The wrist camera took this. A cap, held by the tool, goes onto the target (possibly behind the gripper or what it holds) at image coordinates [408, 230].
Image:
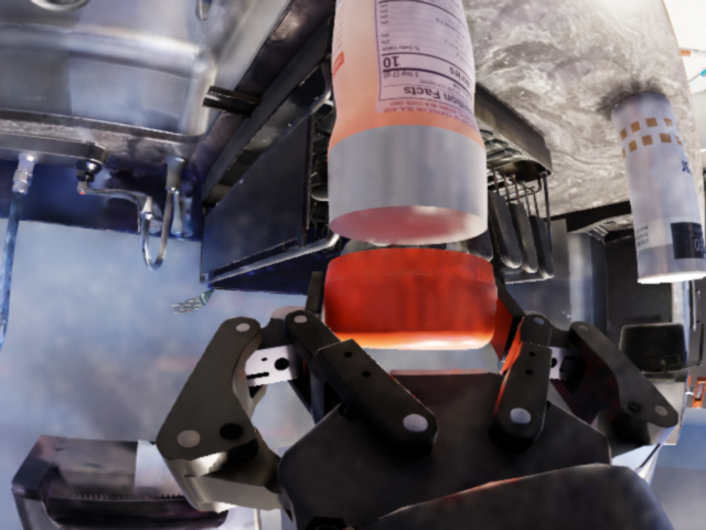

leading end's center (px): (410, 268)
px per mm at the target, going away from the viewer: 0.6
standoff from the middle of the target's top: 15 mm
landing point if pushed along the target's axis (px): (410, 234)
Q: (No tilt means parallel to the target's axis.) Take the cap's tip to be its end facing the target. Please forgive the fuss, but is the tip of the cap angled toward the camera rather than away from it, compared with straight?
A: No
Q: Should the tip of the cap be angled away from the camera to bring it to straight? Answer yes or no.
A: no
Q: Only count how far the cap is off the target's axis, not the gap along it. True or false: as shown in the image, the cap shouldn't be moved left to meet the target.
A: False
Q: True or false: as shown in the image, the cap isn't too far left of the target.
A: True
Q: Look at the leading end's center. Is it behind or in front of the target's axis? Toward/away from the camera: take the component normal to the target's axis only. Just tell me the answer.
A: behind
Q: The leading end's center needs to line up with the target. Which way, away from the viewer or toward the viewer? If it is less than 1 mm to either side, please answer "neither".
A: toward
